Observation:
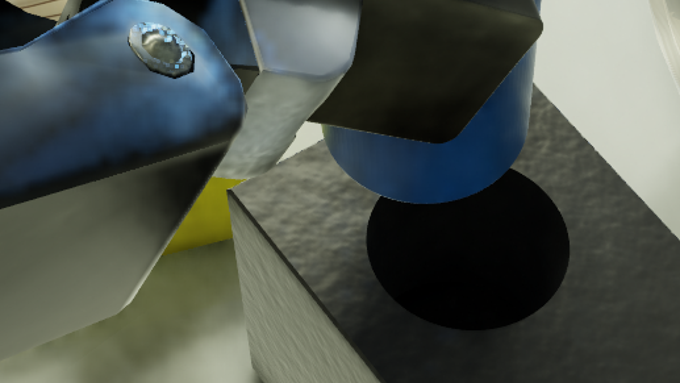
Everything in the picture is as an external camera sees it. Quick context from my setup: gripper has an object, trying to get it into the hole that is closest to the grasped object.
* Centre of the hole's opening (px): (468, 241)
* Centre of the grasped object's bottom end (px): (425, 117)
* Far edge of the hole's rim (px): (477, 158)
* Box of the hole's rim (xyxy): [367, 158, 569, 329]
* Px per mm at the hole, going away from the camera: 5.5
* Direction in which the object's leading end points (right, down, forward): [-0.04, 0.38, 0.92]
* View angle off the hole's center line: 35 degrees
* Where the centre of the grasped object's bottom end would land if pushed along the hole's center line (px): (418, 193)
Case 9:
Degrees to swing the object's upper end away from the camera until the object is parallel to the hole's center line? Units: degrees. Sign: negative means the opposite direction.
3
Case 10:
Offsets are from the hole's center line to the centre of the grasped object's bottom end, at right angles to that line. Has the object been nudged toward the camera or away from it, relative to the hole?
Away from it
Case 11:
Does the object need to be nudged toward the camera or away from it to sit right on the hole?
Toward it
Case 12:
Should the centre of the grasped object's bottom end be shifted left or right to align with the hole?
Right
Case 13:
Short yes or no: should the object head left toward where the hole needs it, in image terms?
No
